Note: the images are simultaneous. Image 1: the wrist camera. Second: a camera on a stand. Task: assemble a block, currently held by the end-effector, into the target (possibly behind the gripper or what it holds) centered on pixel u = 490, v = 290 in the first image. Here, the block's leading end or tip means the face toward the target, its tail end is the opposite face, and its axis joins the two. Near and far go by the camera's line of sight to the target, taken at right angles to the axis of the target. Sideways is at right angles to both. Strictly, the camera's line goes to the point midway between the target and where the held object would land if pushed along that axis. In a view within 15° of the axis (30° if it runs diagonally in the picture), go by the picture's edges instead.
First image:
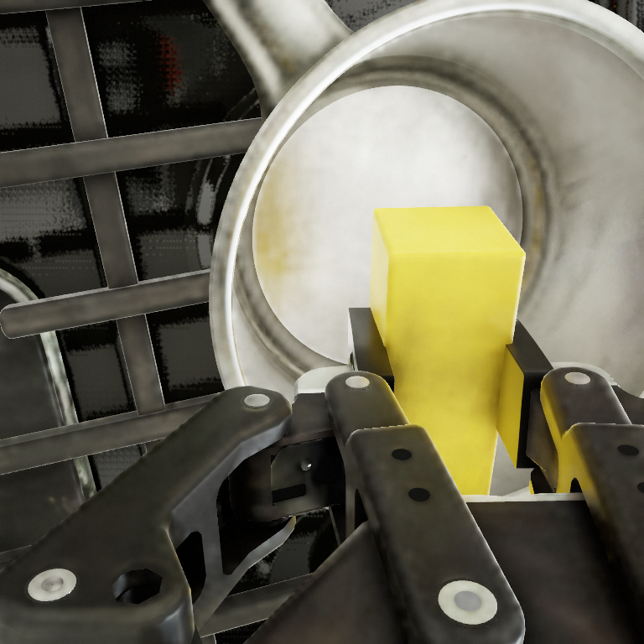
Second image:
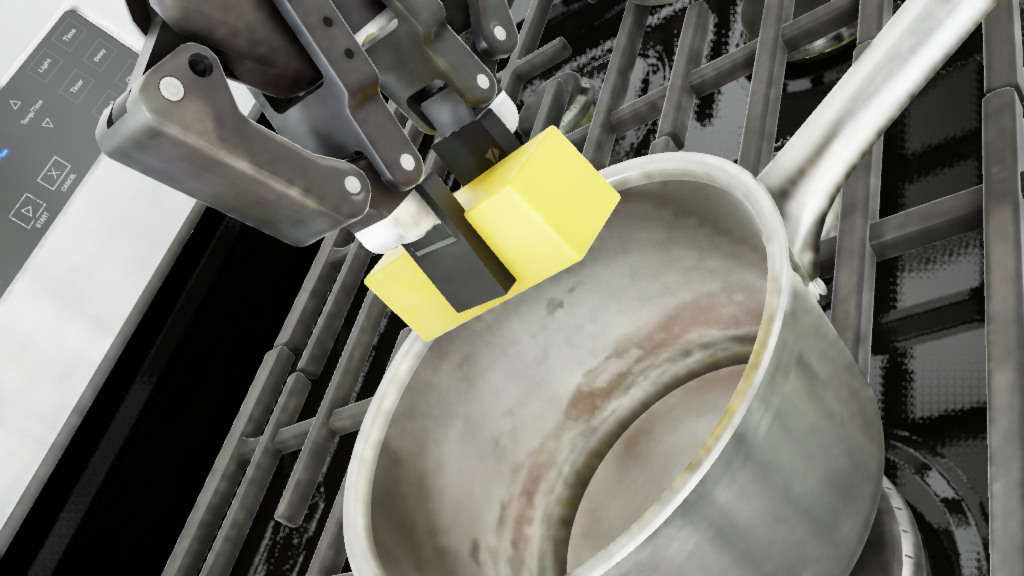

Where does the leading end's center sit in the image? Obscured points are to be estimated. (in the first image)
(419, 349)

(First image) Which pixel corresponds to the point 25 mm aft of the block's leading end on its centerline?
(439, 407)

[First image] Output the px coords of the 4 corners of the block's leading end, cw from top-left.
(372, 206), (490, 204), (458, 464), (362, 468)

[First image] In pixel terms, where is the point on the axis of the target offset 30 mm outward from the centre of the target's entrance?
(549, 328)

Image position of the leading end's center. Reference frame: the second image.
(518, 275)

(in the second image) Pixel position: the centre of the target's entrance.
(543, 368)

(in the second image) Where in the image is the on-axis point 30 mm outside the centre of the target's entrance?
(469, 306)

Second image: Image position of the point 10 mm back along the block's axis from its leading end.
(494, 251)

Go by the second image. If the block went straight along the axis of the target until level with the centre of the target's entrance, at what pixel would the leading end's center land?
(548, 301)

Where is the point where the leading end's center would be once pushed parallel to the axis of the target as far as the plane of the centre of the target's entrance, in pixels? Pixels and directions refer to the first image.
(401, 331)

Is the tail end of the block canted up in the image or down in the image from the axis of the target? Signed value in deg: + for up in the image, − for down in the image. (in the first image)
-14

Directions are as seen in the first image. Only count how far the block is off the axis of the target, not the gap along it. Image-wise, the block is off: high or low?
Low

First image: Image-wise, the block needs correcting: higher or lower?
Higher

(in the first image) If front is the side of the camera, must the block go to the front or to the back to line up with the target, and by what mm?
To the back, 14 mm.

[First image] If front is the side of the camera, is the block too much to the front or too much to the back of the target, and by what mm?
Too much to the front, 14 mm.

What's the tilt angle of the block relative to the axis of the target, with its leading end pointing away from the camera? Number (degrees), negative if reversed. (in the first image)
3

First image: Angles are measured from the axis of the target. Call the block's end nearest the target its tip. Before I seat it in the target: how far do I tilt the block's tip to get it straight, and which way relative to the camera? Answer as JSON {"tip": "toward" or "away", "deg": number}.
{"tip": "toward", "deg": 3}
